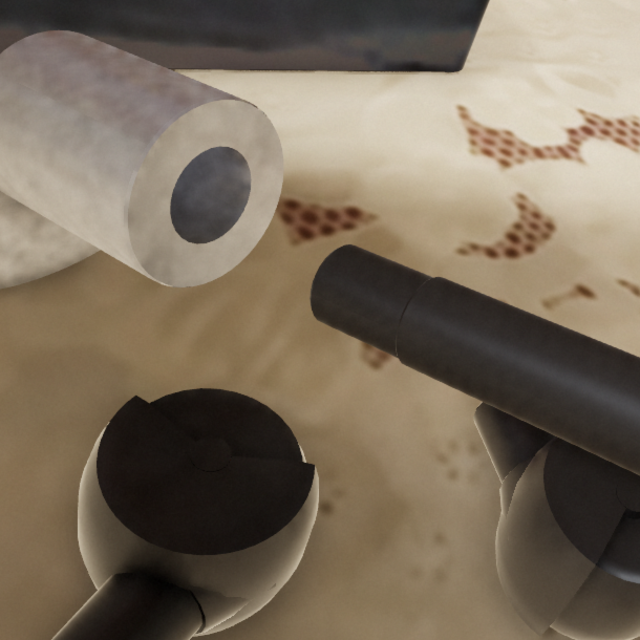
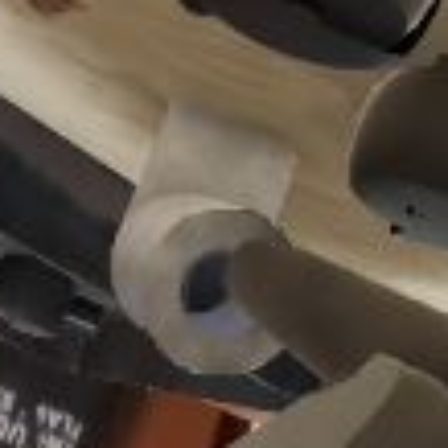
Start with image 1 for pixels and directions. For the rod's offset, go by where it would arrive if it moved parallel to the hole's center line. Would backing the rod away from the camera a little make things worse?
Yes

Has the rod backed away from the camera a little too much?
Yes

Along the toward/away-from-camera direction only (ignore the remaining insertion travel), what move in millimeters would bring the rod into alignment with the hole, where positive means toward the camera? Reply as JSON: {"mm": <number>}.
{"mm": 5.3}

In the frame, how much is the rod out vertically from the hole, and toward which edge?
3.5 mm, toward the bottom edge

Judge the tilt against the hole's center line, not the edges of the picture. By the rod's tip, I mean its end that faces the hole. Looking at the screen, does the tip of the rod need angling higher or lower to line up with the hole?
Higher
